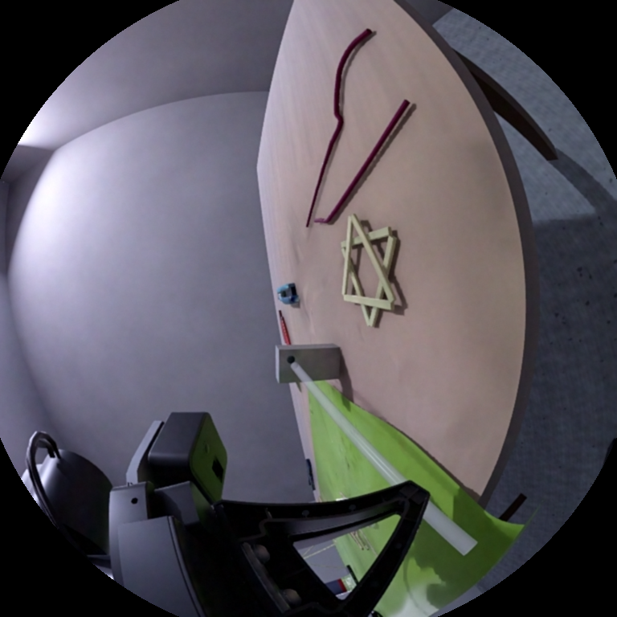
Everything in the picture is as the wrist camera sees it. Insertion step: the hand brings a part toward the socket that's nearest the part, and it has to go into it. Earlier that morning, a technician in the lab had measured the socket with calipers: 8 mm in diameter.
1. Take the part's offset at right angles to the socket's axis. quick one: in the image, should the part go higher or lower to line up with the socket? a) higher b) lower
a

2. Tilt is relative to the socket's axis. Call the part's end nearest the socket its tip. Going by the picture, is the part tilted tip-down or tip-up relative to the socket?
tip-up

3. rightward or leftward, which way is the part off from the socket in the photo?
rightward

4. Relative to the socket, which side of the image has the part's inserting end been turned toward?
Left

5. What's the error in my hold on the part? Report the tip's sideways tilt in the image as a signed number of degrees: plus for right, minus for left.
-7°
